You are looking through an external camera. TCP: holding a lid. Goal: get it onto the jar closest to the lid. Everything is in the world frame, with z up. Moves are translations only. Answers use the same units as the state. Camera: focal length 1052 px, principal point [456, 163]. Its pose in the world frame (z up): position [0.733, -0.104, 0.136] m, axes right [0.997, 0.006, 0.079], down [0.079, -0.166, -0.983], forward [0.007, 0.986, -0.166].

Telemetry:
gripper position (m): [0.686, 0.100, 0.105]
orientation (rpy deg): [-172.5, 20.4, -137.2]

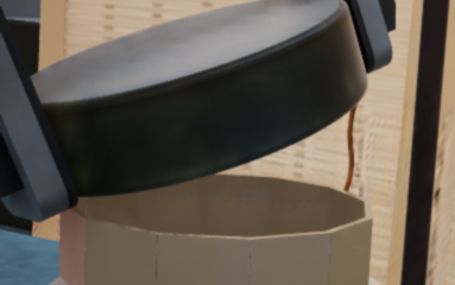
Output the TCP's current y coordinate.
0.100
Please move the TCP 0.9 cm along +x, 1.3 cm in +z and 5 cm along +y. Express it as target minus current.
[0.009, 0.050, 0.013]
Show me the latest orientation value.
[-172.5, 20.4, -137.2]
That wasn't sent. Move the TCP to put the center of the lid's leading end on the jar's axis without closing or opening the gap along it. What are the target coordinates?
[0.691, 0.094, 0.105]
